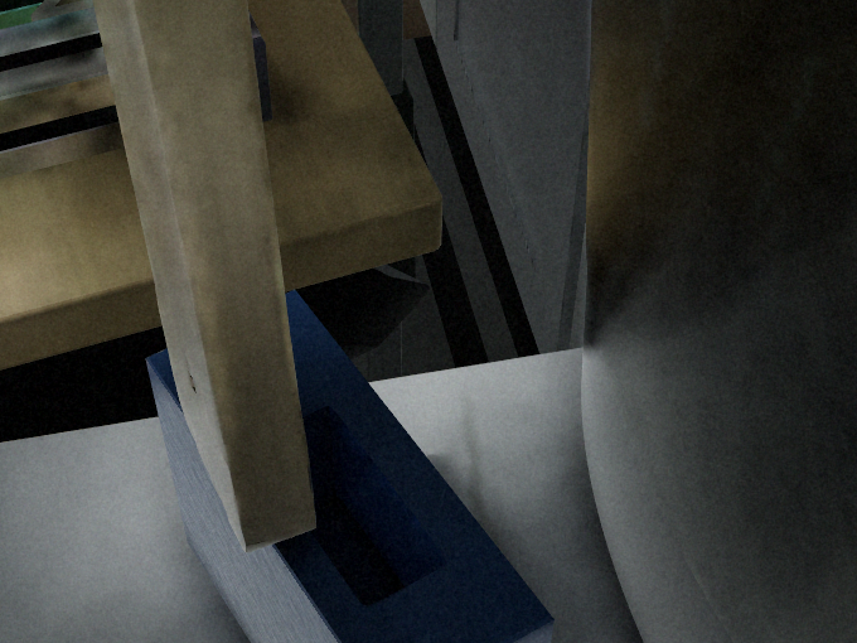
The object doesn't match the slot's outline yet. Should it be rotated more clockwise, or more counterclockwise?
It should be rotated more counterclockwise.

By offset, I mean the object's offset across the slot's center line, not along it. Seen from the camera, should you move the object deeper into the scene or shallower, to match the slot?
Shallower

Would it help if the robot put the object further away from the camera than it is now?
No

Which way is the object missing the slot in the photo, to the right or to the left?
It's missing it to the left.
